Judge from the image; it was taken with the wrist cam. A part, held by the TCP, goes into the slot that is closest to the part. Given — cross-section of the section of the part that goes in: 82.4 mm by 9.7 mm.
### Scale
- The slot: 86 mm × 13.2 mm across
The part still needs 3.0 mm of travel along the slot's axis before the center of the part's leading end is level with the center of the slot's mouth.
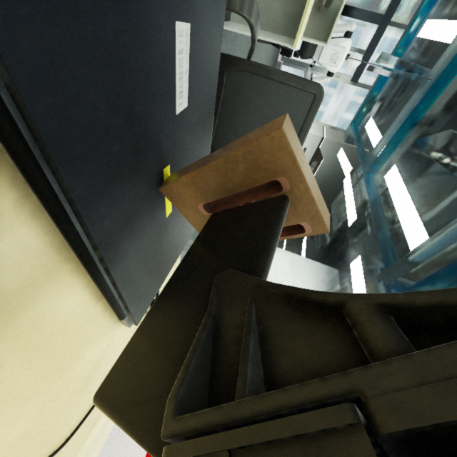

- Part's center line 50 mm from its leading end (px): (226, 247)
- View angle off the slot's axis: 43 degrees
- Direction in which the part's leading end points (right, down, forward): [0.37, -0.68, 0.63]
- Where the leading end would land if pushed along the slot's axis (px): (248, 204)
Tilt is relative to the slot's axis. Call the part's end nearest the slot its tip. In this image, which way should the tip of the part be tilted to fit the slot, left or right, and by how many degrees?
Left, 4 degrees
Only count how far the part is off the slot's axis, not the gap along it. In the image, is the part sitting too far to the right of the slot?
Yes
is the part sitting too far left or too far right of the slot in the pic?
too far right
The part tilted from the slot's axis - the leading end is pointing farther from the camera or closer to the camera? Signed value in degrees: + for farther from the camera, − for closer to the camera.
1
